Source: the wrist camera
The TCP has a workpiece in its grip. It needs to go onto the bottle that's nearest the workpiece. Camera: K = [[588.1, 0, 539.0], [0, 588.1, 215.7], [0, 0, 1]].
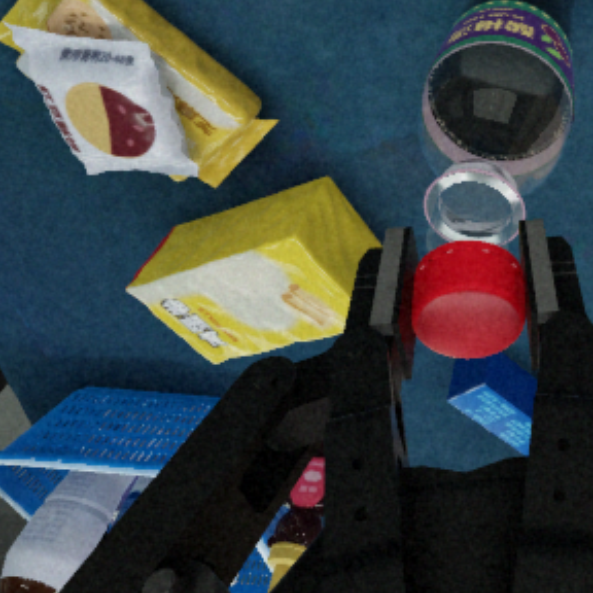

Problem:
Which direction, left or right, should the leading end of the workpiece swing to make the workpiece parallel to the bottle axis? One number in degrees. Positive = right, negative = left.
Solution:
+7.6
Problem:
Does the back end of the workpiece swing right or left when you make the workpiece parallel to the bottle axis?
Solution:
left
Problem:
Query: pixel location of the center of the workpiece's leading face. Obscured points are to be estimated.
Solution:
(469, 280)
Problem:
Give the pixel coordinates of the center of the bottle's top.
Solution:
(466, 246)
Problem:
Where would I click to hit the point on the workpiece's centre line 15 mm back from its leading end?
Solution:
(469, 320)
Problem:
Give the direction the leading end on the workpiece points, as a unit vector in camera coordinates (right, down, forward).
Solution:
[-0.08, -0.63, 0.77]
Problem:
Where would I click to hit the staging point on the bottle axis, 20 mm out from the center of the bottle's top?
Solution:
(455, 294)
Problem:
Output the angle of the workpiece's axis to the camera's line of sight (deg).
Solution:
45.3°
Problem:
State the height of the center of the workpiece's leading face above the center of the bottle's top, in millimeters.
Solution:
14.0 mm
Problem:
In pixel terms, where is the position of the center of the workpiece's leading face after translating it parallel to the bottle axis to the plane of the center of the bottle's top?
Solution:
(476, 246)
